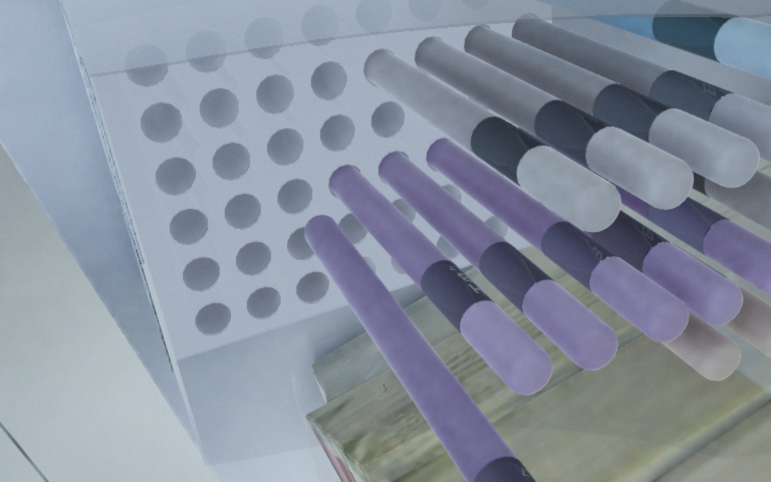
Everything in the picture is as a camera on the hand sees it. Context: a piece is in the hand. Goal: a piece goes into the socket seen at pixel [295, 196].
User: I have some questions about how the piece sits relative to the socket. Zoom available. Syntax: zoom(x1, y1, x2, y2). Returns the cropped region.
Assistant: zoom(240, 150, 400, 310)
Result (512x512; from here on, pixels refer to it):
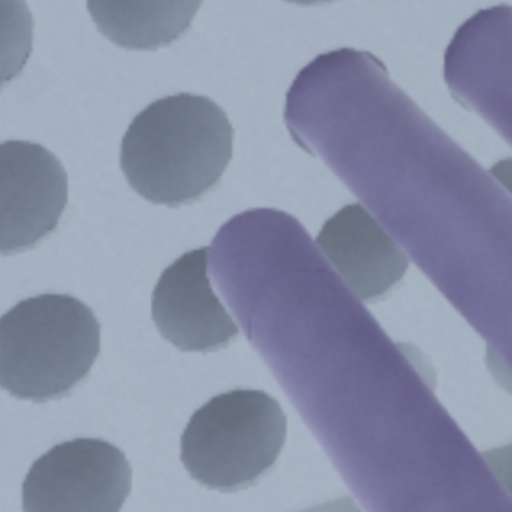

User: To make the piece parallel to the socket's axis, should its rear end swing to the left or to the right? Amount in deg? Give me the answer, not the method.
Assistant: right, 1°

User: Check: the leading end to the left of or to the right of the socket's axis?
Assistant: right

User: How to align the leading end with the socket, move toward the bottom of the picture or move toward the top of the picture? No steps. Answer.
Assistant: up

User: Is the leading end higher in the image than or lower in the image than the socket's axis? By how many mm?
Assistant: lower, 5.6 mm
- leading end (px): (253, 251)
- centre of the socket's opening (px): (179, 150)
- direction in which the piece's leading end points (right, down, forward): [-0.35, -0.41, 0.84]
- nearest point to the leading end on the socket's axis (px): (211, 191)
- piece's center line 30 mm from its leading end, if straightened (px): (388, 421)
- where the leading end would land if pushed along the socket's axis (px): (220, 209)
